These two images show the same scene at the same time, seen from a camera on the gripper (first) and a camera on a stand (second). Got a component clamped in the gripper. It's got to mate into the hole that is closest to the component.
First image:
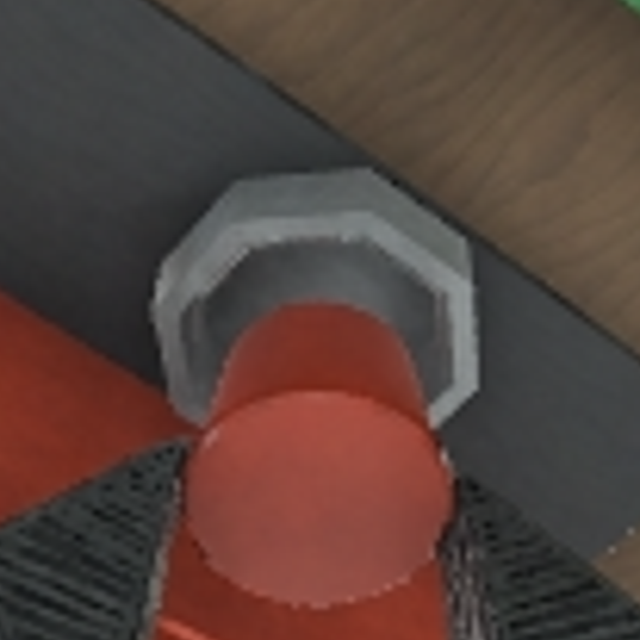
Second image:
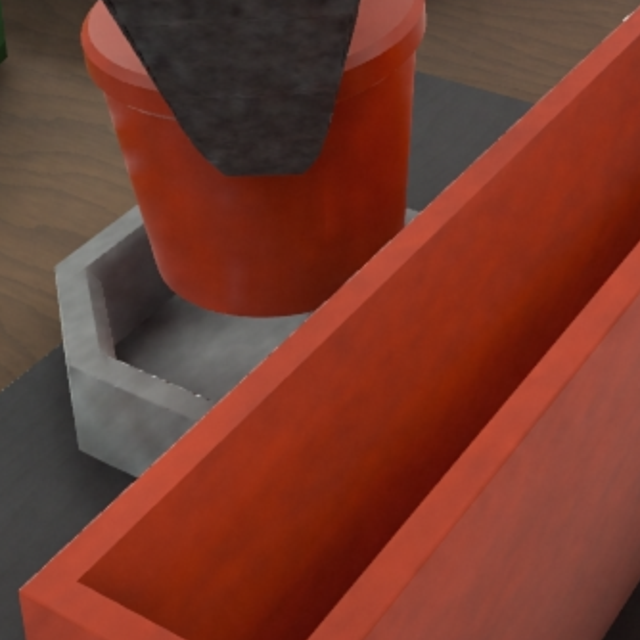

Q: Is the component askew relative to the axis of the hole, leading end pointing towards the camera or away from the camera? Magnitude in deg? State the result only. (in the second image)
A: 0 degrees
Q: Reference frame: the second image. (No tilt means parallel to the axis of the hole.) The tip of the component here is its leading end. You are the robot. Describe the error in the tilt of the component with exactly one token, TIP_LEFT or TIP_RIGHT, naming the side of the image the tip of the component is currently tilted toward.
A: TIP_RIGHT
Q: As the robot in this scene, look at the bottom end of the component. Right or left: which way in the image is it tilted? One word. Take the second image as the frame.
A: right
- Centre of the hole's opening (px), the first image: x=318, y=352
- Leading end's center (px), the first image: x=319, y=383
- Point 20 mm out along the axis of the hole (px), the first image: x=317, y=427
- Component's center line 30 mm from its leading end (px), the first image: x=317, y=492
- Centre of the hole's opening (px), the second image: x=266, y=286
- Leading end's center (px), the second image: x=279, y=243
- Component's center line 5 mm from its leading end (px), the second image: x=275, y=211
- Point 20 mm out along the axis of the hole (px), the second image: x=264, y=155
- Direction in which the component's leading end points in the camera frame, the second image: [0.14, 0.80, 0.59]
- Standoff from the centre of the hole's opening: 6.5 mm
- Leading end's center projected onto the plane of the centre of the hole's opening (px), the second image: x=279, y=284
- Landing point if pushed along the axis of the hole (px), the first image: x=320, y=360
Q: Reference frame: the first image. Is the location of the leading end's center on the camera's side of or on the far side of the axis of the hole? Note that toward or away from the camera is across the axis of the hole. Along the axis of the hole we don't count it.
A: Far side
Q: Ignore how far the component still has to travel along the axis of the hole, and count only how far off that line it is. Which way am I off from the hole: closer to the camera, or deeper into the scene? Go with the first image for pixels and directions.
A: Deeper into the scene.
